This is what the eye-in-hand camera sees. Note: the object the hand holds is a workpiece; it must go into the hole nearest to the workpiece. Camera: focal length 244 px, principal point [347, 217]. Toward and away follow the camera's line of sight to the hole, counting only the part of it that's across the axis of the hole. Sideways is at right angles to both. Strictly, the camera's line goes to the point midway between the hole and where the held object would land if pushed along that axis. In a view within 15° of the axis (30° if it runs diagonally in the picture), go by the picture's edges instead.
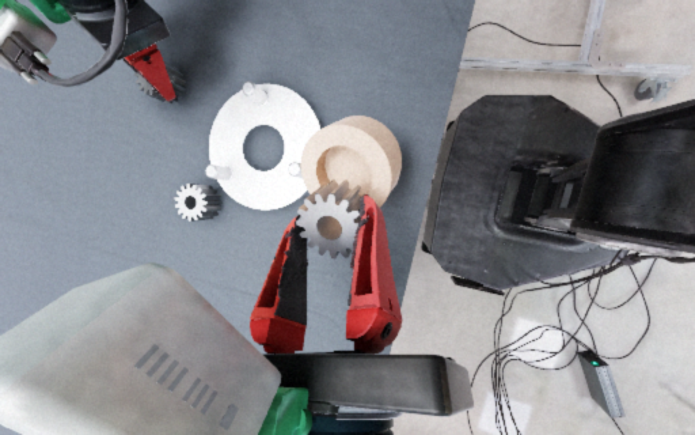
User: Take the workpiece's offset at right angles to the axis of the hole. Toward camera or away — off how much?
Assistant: 3.9 mm away from the camera.
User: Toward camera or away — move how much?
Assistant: 3.9 mm toward the camera.
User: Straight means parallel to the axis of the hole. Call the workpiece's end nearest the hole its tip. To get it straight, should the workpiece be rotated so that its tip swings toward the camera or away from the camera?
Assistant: Toward the camera
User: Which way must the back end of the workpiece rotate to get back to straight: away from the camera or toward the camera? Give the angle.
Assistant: Away from the camera, 6.8°
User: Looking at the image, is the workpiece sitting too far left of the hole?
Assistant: No
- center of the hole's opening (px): [343, 176]
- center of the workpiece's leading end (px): [343, 210]
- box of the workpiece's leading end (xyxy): [313, 179, 374, 238]
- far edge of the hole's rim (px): [327, 194]
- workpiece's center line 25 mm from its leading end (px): [329, 227]
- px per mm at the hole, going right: 1.4
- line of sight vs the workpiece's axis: 30.4°
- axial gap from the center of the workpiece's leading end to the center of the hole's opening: 24.5 mm
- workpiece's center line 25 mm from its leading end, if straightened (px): [326, 230]
